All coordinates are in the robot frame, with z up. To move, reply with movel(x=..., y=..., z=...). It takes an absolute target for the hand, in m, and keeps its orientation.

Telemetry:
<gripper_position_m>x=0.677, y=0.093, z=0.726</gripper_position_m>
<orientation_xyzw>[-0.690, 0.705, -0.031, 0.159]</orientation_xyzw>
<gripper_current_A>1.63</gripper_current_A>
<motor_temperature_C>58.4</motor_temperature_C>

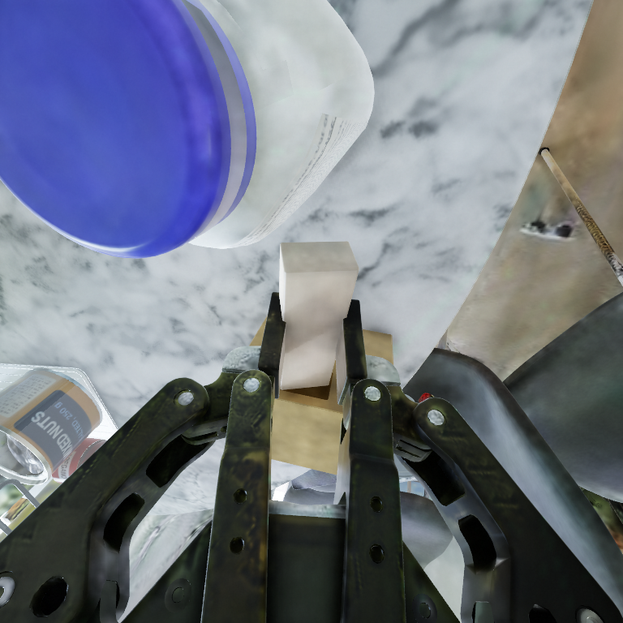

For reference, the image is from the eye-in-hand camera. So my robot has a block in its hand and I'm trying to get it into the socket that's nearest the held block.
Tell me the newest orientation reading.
[-0.690, 0.705, -0.031, 0.159]

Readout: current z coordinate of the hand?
0.726
